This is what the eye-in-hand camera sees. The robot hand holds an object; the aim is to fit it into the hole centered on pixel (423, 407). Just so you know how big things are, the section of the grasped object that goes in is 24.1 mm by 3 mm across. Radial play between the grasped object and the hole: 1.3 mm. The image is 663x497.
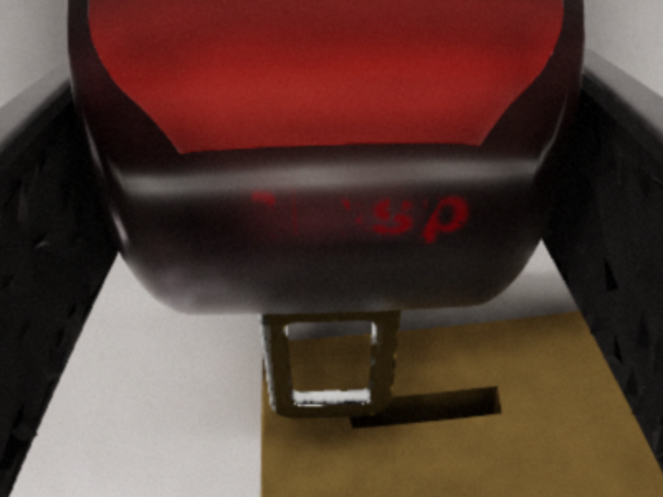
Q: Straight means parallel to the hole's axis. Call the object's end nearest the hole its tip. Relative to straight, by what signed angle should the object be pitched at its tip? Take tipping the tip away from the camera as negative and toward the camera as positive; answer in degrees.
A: -2°
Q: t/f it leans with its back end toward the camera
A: false
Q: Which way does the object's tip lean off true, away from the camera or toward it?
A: Toward
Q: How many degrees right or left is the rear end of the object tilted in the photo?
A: 6° right.
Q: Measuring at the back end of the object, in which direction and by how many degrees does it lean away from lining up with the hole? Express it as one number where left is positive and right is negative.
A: -6°
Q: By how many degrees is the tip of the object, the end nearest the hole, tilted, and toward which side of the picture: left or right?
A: 6° to the left
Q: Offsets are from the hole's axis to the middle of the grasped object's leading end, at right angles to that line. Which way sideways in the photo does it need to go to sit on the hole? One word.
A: right
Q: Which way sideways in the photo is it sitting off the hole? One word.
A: left
